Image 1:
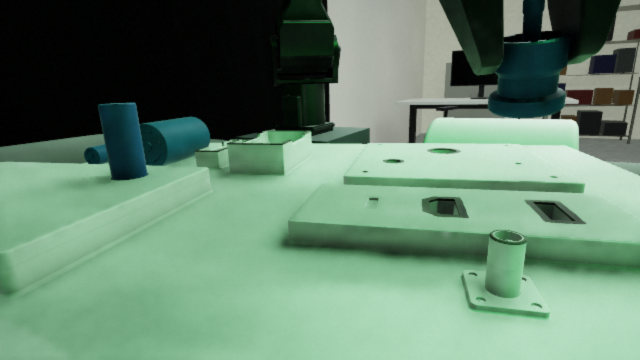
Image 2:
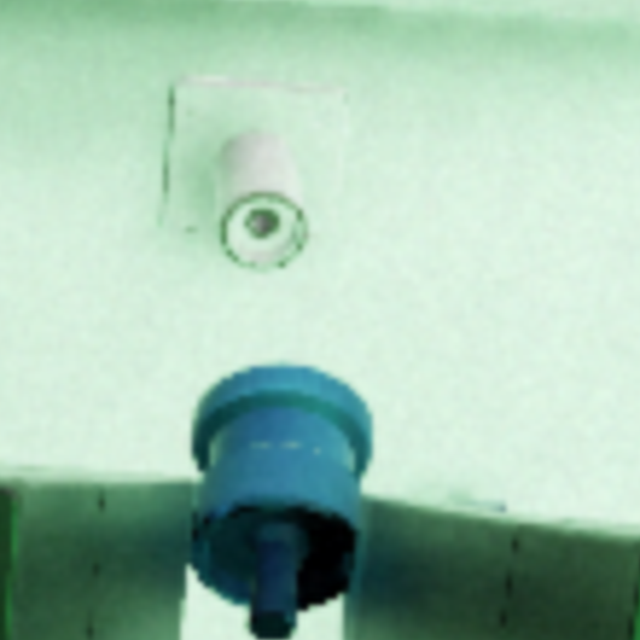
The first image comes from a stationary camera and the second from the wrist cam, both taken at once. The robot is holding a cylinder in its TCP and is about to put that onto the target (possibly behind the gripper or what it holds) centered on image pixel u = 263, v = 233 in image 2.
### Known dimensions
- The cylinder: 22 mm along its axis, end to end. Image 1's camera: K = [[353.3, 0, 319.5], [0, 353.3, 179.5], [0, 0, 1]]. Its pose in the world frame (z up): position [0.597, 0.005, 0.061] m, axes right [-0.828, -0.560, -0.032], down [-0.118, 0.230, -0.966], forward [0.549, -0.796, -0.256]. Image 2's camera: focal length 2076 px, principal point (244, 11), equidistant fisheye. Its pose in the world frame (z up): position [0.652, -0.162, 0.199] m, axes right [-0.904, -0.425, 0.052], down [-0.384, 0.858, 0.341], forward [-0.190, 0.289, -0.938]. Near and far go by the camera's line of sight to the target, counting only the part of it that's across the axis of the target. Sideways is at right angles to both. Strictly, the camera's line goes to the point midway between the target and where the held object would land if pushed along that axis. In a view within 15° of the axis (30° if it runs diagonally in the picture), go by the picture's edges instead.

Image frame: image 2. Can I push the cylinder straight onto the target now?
Not yet. Tilt the cylinder's rear end 7 degrees right and 12 degrees toward the camera, pivoting on its leading end. Shift the cylinder 0.6 mm right and 1.8 mm toward the camera. Then slide it straight on.
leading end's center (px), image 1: (524, 108)
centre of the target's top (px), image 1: (508, 235)
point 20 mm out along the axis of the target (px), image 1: (516, 157)
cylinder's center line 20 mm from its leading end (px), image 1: (533, 9)
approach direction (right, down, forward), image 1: [0.03, 0.97, 0.26]
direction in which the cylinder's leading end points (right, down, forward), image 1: [0.16, 0.88, 0.45]
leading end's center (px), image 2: (283, 423)
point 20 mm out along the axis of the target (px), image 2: (278, 335)
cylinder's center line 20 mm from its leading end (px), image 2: (273, 609)
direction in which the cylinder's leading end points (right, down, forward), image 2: [0.05, -0.54, 0.84]
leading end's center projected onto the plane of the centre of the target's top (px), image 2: (260, 251)
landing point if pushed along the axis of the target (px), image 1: (509, 238)
